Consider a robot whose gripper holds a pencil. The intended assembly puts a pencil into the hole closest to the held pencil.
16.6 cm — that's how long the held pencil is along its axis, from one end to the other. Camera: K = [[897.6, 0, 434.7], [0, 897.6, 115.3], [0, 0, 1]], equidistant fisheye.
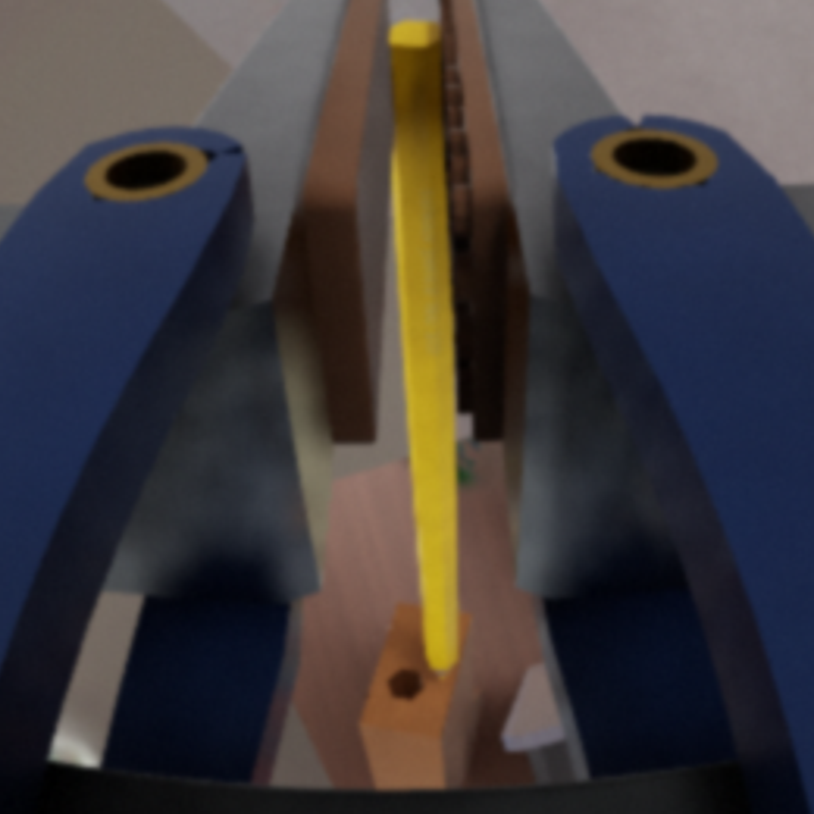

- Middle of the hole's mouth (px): [405, 684]
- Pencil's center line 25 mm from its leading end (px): [440, 633]
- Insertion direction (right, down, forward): [0.04, 0.90, 0.44]
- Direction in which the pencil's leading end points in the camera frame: [0.03, 0.86, 0.51]
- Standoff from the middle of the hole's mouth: 2 mm
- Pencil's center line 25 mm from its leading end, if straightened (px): [439, 626]
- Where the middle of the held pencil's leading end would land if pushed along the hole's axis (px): [443, 681]

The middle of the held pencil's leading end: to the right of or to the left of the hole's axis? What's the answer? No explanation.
Right

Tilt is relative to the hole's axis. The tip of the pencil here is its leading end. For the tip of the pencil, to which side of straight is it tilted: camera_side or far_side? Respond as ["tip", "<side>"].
["tip", "far_side"]

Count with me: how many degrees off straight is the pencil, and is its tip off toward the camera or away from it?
4 degrees, away from the camera.

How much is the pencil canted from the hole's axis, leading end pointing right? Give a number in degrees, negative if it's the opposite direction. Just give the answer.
0
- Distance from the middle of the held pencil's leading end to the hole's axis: 9 mm
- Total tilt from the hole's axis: 4 degrees
